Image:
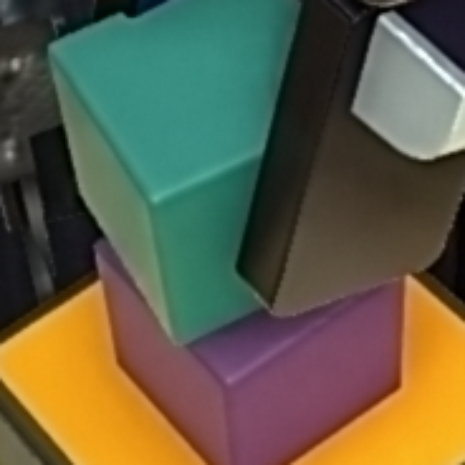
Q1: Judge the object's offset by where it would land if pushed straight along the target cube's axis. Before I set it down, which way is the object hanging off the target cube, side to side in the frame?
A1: Left
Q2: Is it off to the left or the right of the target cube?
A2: left
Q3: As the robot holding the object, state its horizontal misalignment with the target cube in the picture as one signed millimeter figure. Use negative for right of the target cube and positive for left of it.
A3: +2.0 mm
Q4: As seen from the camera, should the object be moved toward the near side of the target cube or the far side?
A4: near
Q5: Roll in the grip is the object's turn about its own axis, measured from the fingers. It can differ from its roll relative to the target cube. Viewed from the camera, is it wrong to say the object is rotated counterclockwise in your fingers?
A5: Yes
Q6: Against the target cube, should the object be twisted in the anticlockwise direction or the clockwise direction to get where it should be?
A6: anticlockwise
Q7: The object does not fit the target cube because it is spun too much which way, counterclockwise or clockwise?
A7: clockwise
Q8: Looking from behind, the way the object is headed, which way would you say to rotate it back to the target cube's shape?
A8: Counterclockwise.
